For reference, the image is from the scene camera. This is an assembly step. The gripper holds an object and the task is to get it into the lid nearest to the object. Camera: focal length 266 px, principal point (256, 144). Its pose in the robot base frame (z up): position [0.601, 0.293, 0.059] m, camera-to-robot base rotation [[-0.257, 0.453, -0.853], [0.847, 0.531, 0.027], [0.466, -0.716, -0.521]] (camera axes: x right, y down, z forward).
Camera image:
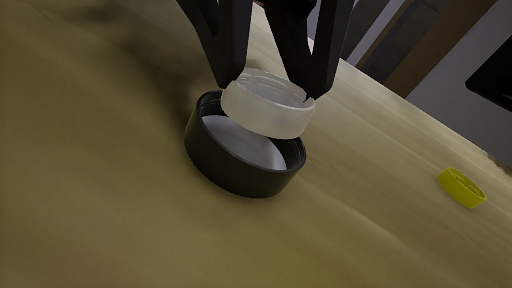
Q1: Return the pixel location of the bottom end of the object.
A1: (262, 115)

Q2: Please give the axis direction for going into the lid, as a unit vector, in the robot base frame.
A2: [0.00, 0.00, -1.00]

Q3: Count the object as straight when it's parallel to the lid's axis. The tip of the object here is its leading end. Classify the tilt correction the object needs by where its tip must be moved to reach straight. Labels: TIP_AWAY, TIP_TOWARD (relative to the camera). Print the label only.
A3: TIP_AWAY

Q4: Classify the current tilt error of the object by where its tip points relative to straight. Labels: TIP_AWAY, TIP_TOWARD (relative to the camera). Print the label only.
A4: TIP_TOWARD

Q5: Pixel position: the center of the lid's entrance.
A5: (255, 126)

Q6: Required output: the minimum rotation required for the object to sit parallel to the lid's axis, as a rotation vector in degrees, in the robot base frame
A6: [-9, 2, 0]

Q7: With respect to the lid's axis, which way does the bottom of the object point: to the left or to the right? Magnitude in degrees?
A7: 9.4° right

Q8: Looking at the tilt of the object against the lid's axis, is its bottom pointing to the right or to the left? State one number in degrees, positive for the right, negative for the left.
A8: 9.4

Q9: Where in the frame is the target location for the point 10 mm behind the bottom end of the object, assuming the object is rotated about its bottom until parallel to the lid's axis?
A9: (276, 91)

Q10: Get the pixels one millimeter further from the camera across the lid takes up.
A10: 1.3

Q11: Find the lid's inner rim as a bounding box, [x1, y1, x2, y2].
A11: [200, 91, 303, 170]

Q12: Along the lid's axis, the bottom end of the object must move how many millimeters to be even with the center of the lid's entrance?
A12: 4.9 mm

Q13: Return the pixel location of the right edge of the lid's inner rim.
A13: (304, 157)

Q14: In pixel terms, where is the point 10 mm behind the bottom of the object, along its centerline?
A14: (272, 89)
